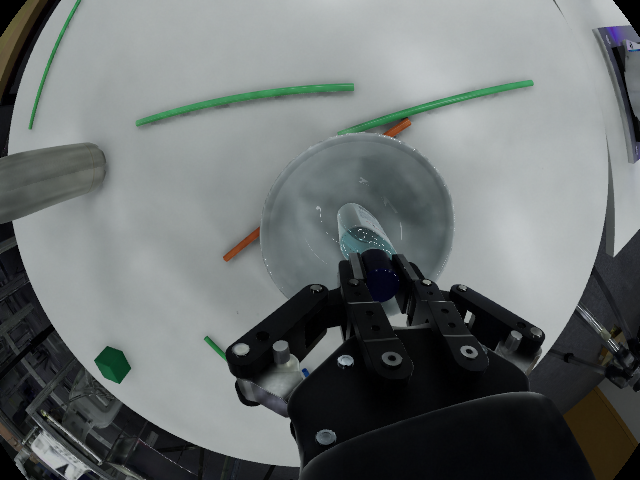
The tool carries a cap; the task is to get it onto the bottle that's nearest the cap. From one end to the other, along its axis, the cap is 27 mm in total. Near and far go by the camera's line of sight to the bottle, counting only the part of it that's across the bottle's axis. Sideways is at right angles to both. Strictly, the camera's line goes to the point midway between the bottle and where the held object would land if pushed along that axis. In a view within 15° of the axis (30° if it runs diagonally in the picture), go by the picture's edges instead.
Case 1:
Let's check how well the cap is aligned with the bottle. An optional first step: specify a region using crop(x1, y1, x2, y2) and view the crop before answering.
crop(320, 230, 420, 330)
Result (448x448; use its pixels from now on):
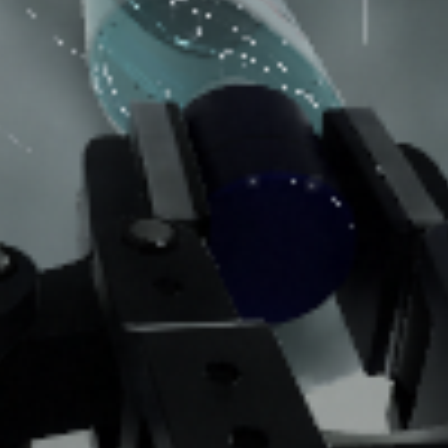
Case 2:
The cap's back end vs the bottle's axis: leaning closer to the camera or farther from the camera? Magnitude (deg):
5.4° farther
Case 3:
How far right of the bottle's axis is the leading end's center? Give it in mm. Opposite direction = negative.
-0.7
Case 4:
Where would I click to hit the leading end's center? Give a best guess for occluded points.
[237, 154]
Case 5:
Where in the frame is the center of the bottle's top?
[230, 122]
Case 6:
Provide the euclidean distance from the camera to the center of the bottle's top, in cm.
18.5 cm
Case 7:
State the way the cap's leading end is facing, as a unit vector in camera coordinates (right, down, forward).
[0.02, -0.42, 0.91]
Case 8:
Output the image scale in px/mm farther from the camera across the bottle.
5.8
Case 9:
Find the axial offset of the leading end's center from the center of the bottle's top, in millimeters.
11.0
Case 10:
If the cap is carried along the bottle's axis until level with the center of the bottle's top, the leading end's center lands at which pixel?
[227, 124]
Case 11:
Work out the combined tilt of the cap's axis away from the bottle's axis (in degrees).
5.5
